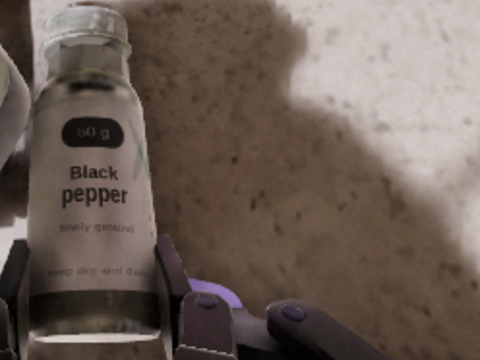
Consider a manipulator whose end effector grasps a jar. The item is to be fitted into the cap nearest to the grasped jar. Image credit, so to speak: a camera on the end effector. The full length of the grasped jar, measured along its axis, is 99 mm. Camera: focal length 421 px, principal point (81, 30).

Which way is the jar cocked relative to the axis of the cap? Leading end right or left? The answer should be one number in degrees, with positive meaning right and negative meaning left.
1.0

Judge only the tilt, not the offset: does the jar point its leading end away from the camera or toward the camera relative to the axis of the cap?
Away

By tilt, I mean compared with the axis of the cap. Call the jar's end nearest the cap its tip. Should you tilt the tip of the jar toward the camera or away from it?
toward

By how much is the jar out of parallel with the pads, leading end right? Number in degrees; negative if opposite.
0.0

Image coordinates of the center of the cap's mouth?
(85, 54)

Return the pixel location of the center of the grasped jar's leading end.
(87, 68)

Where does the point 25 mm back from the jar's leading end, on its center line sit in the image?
(88, 117)

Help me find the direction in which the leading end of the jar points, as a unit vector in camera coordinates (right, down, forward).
[-0.01, -0.77, 0.63]

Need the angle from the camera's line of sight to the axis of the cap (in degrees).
64.7°

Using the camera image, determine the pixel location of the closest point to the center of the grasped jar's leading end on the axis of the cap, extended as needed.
(85, 70)

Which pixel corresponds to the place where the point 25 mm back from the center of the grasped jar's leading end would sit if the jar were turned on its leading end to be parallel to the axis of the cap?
(89, 122)

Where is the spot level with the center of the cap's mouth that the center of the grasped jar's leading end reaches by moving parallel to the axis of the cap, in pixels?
(86, 52)

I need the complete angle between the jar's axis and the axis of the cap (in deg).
10.9°
